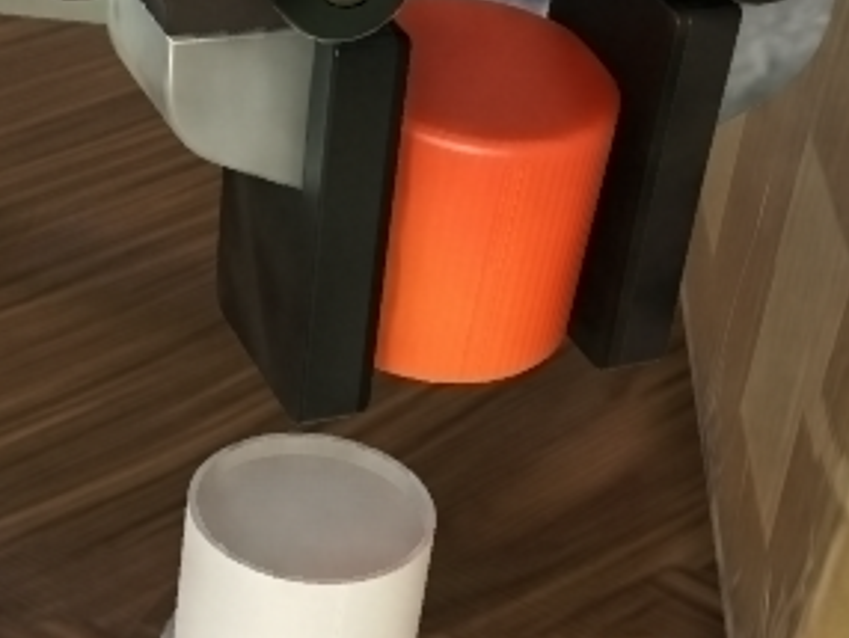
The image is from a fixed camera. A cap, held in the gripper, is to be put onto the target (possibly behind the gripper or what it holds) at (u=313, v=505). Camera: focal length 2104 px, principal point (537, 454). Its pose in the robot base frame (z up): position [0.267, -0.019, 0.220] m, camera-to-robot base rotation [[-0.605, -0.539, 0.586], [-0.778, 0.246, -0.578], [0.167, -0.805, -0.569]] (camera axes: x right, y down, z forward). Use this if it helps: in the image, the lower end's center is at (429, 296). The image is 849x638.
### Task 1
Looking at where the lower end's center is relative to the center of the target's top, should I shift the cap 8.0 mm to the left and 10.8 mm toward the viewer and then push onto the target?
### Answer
Not yet. Swing the cap's tail end 4 degrees away from the viewer, pivoting on its lower end. Then make that move, and slide it straight on.
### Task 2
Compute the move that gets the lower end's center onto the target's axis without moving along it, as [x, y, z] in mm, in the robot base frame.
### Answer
[-3.4, 13.0, 0.0]
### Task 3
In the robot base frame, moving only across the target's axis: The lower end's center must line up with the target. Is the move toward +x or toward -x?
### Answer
-x
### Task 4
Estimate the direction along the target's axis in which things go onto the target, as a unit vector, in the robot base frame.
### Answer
[0.00, 0.00, -1.00]
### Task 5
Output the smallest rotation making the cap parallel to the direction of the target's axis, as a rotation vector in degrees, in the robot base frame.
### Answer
[1, 4, 0]
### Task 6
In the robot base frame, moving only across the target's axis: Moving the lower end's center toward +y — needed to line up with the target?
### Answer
Yes
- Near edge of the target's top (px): (299, 583)
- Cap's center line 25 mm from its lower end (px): (475, 67)
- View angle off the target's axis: 53 degrees
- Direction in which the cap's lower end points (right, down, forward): [-0.19, 0.76, 0.63]
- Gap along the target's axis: 18.5 mm
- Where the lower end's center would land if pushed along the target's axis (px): (403, 452)
